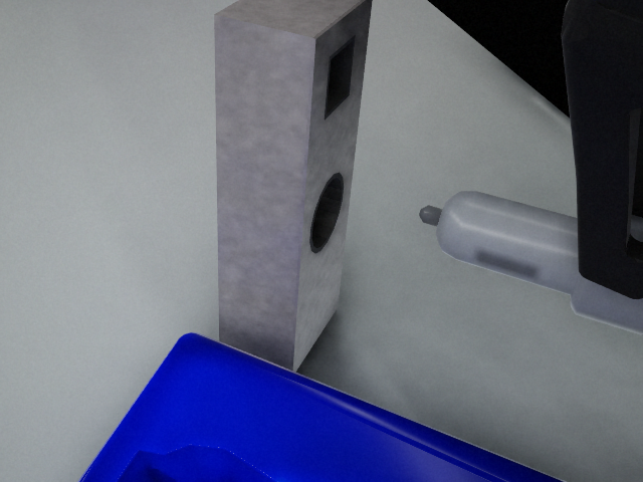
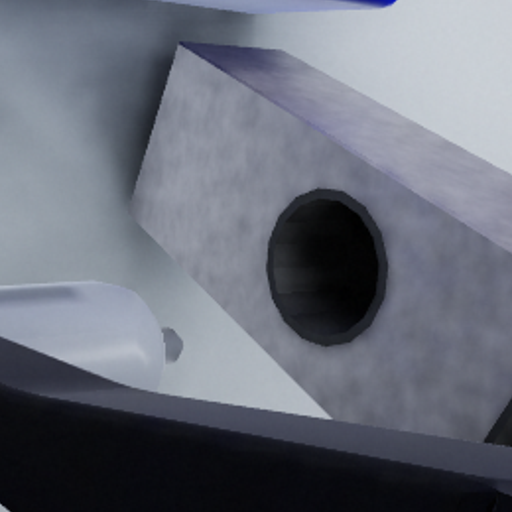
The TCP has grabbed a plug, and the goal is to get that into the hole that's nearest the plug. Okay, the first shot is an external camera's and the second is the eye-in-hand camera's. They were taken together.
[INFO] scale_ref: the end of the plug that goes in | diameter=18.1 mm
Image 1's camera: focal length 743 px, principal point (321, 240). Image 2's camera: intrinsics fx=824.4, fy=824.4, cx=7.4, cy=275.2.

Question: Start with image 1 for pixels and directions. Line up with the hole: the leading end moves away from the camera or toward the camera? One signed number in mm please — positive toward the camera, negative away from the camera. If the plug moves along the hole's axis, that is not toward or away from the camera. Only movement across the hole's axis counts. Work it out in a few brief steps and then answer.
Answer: Image 1: leading end at (420, 212), hole at (327, 213)
Image 2: leading end at (178, 344), hole at (321, 267)
Let g be the gap along the axis, d the offset away from image 1's camera, and s the offset downward in image 1
s ≈ -7.2 mm
In image 1 it looks 23.1 mm out along the axis: 0.96 g + 0.29 d + 0.01 s = 23.1
In image 2 it looks 18.3 mm out along the axis: 0.7 g + 0.67 d + 0.24 s = 18.3
Solving: g = 22.1 mm, d = 6.8 mm
=> 6.8
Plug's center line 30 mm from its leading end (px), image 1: (534, 245)
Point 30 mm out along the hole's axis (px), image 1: (437, 247)
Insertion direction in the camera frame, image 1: [-0.91, -0.29, 0.28]
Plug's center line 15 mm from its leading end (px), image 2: (80, 355)
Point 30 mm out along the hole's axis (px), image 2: (141, 278)
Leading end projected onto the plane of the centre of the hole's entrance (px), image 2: (305, 331)
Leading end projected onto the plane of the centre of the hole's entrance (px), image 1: (342, 189)
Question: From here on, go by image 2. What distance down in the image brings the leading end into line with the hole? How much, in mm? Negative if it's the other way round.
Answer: -8.9
